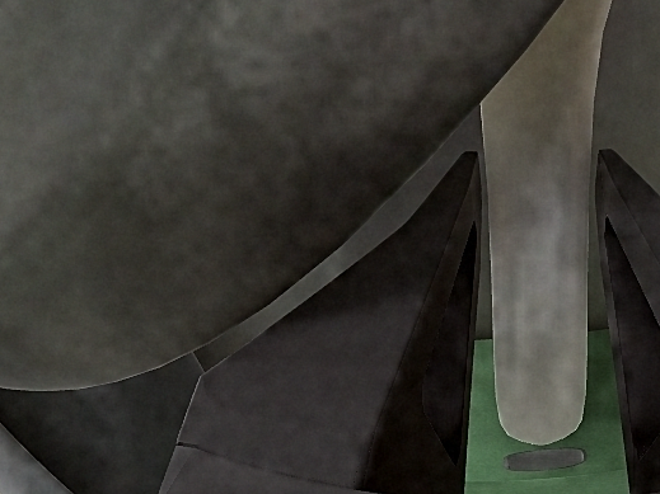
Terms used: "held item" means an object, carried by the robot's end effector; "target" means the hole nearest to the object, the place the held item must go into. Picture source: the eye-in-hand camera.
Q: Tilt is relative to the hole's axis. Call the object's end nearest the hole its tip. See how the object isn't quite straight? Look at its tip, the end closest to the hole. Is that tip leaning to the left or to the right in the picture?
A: Left

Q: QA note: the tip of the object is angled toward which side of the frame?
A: Left

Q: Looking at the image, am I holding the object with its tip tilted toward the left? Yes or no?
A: Yes
